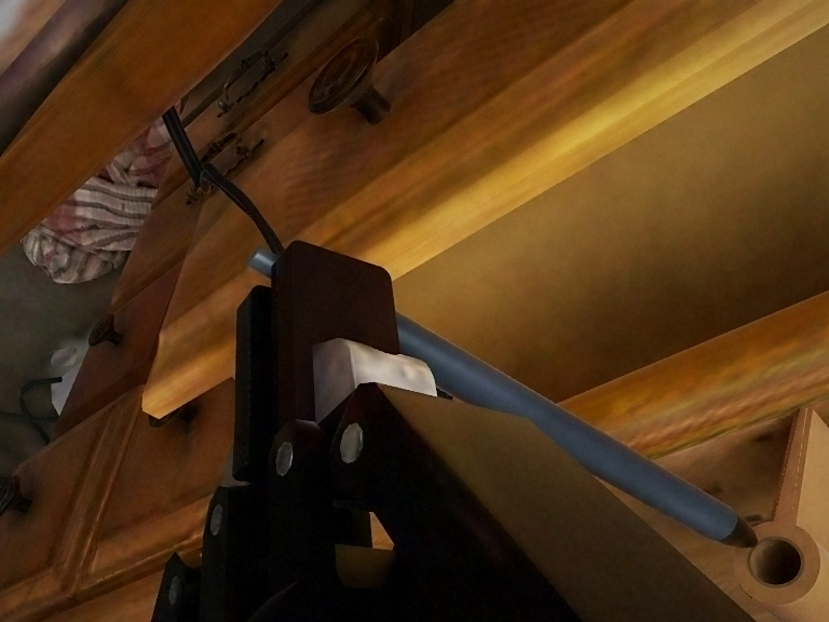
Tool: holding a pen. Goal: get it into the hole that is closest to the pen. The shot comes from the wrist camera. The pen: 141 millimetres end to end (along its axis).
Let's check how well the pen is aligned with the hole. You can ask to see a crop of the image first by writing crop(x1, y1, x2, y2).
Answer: crop(589, 382, 829, 622)
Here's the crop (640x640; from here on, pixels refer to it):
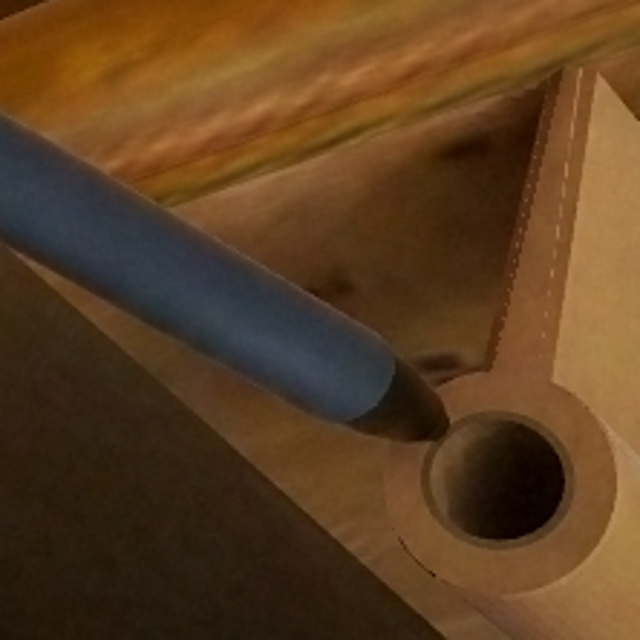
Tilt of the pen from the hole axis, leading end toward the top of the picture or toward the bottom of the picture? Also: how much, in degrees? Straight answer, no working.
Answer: down, 6°
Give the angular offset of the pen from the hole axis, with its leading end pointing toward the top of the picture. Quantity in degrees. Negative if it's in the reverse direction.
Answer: -6
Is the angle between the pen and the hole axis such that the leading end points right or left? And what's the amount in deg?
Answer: right, 13°
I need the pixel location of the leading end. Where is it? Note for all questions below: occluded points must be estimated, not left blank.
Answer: [436, 426]
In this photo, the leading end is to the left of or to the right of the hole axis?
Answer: left
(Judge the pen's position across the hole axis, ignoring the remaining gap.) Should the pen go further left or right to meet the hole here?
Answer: right
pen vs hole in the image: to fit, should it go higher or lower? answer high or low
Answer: low
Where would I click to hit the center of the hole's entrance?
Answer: [496, 479]
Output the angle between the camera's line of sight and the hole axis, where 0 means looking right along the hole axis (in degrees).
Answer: 28°
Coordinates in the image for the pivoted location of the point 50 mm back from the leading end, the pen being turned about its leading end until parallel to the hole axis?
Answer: [173, 192]
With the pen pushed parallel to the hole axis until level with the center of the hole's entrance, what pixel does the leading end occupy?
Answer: [450, 438]
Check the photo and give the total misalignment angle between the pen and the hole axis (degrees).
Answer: 15°
